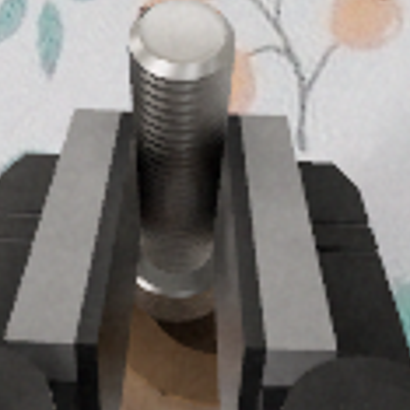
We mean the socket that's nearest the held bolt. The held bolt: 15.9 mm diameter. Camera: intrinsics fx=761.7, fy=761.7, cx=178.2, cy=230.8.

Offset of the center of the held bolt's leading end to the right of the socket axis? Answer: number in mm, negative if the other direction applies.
-5.8
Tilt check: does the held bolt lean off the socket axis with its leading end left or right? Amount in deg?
right, 5 degrees
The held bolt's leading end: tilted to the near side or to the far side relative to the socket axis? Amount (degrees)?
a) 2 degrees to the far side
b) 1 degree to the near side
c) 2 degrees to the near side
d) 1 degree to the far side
a
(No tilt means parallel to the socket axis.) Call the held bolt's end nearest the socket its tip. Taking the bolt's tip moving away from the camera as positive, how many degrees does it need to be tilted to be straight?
-2°
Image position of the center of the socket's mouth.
[213, 287]
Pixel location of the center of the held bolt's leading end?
[176, 273]
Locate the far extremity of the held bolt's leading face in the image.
[190, 226]
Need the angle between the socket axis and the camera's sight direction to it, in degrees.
27 degrees
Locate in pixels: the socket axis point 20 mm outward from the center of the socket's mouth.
[236, 219]
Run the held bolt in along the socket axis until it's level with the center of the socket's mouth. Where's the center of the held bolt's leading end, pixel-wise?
[175, 279]
